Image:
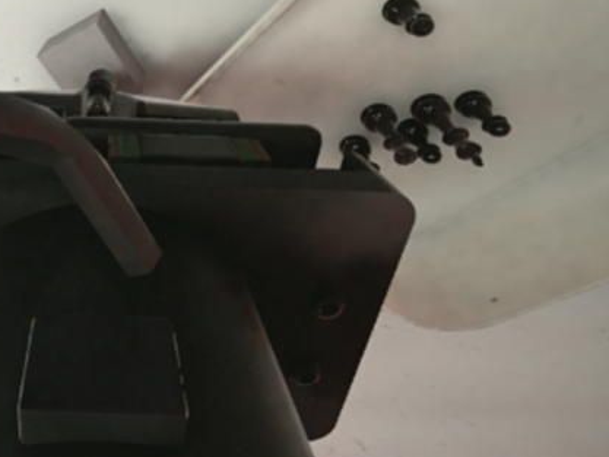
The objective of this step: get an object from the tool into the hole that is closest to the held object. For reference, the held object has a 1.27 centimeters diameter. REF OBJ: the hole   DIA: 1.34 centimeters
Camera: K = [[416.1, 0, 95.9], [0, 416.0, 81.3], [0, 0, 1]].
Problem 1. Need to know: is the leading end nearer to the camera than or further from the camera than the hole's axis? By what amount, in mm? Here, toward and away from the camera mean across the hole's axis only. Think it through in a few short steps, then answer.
Leading end at (98, 89), hole at (102, 81)
Gap along the axis ≈ 9.9 mm
Pushed straight in, it lands at (102, 78)
Its miss has a component of 3.7 px nearer to the camera
Scale that way ≈ 1.87 px/mm
Offset = 3.7 / 1.87 = 2.0 mm
=> 2.0 mm nearer

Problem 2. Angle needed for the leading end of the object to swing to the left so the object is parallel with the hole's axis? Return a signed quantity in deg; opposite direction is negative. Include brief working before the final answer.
Leading end at (98, 89)
10 mm back along its center line: (98, 102)
If it were straight, that would be at (94, 101)
The difference has a component of 3.2 px to the right
At about 2.42 px/mm, that's 3.2 / 2.42 = 1.3 mm
Its tail end leans asin(1.3 / 10) = 7° that way, so its leading end points to the left
=> -7
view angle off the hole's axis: 32 degrees
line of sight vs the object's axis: 32 degrees
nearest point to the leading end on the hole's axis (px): (98, 93)
